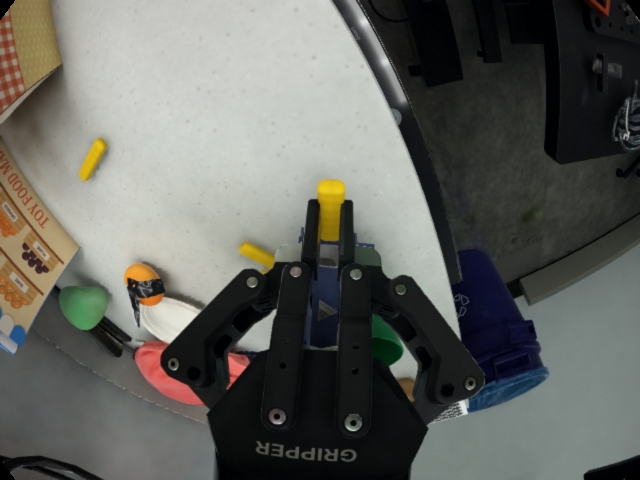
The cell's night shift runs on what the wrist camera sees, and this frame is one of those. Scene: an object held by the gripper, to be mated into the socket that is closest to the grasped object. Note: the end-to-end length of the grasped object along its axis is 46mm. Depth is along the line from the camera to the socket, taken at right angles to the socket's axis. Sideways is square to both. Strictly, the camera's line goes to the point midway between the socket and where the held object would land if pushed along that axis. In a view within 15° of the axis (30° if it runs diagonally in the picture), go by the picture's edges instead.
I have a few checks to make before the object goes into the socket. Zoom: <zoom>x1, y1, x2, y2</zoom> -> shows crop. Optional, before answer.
<zoom>260, 170, 380, 290</zoom>
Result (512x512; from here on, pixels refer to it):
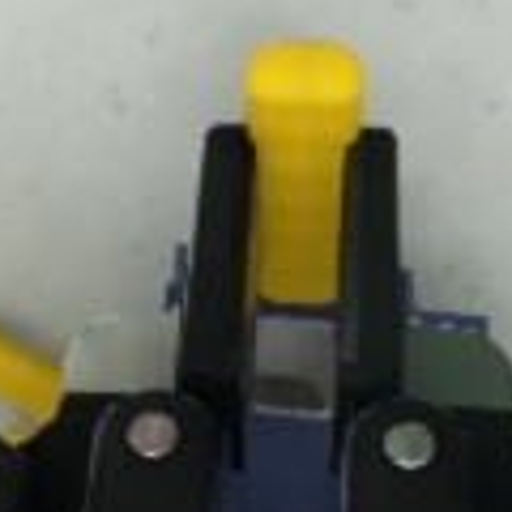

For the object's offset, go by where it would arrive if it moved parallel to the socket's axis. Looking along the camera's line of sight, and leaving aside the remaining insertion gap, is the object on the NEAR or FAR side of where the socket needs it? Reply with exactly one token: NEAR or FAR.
FAR

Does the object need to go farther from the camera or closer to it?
Closer to the camera, by 10.5 mm.

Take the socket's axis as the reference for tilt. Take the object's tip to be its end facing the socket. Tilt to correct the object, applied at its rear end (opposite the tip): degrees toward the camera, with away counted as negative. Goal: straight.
10°

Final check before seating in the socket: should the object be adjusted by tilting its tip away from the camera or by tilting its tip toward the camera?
It should be adjusted by tilting its tip 10° away from the camera.

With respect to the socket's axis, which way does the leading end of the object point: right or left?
right

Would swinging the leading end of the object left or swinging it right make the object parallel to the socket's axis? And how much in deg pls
left, 11°
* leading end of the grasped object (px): (300, 284)
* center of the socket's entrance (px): (294, 366)
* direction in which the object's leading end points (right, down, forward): [0.02, 0.55, 0.84]
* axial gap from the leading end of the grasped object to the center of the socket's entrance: 3.7 mm
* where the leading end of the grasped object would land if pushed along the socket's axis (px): (297, 293)
